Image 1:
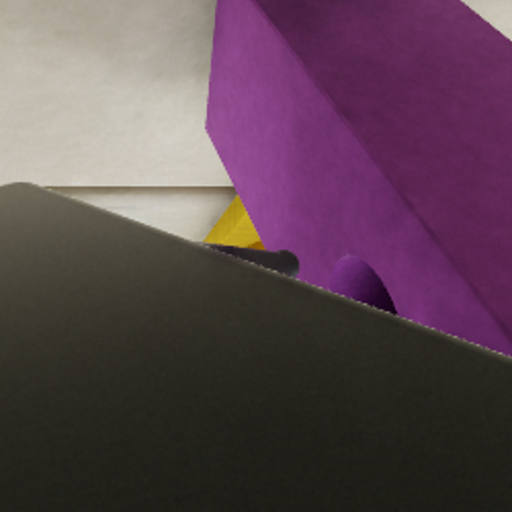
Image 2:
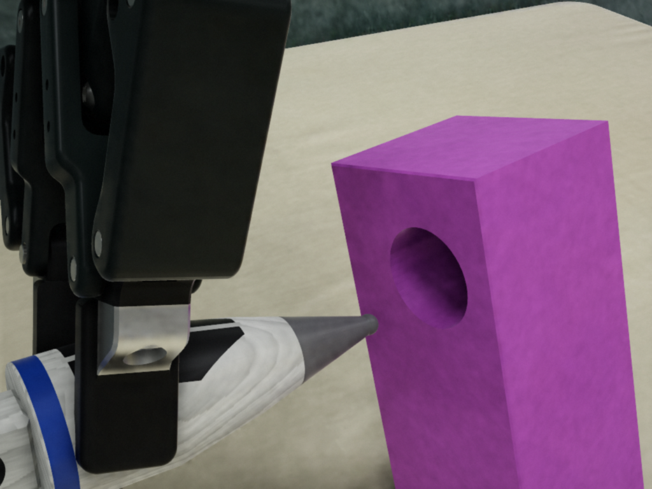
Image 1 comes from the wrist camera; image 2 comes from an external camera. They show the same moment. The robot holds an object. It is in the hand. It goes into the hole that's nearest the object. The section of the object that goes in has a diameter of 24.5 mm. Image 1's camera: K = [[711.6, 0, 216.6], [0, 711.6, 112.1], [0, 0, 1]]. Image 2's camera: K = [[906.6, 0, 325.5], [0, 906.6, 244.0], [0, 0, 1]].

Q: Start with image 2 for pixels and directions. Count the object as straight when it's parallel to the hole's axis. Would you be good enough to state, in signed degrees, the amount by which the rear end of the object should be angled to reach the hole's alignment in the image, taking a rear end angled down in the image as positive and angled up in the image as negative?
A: +8°
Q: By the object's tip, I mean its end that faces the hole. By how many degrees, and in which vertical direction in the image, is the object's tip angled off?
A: 8° down
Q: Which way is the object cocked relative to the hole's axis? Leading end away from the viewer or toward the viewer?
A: Toward
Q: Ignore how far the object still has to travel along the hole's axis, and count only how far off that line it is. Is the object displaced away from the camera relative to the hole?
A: Yes
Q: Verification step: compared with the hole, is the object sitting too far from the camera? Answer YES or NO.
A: YES
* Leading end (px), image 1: [297, 263]
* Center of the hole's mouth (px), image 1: [364, 332]
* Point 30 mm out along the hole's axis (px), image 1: [217, 368]
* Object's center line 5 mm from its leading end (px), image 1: [274, 267]
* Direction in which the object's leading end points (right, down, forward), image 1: [0.90, -0.07, 0.44]
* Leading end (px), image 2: [376, 321]
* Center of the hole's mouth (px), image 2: [427, 278]
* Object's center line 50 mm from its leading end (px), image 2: [214, 376]
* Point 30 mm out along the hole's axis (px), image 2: [343, 320]
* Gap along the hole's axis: 11 mm
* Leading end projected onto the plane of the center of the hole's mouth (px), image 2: [406, 306]
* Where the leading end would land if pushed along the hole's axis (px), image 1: [350, 252]
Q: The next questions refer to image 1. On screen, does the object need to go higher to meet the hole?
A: No
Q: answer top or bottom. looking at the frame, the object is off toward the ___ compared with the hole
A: top
